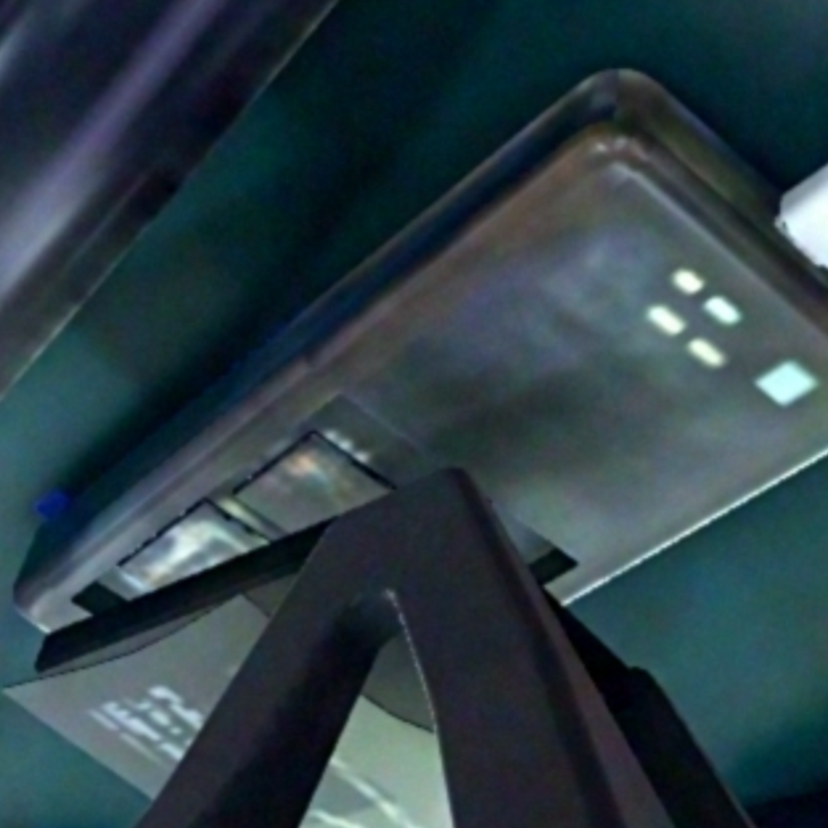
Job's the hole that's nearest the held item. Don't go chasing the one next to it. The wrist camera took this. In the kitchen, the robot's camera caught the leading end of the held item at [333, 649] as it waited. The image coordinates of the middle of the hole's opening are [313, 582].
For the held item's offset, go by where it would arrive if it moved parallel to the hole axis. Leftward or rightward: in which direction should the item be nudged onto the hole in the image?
Leftward
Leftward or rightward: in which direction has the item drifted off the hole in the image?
Rightward
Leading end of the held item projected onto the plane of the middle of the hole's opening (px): [371, 485]
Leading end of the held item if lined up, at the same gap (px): [272, 743]
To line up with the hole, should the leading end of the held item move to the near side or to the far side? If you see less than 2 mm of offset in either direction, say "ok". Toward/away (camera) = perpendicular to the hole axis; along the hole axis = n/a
Far side
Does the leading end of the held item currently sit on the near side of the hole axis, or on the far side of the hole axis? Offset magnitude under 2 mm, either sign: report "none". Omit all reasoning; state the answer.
Near side
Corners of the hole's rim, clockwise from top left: [65, 600], [339, 391], [583, 563], [293, 735]
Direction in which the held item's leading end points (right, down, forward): [0.13, -0.70, 0.70]
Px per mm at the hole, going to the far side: 5.1
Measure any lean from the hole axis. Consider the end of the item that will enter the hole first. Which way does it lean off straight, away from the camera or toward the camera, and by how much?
Toward the camera, 2°
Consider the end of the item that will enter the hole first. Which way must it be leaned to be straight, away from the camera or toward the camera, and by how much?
Away from the camera, 2°
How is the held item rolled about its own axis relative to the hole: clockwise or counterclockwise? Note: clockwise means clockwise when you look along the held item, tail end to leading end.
Clockwise
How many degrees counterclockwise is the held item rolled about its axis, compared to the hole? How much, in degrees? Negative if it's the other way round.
-11
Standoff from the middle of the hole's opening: 23 mm
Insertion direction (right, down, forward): [0.12, -0.68, 0.72]
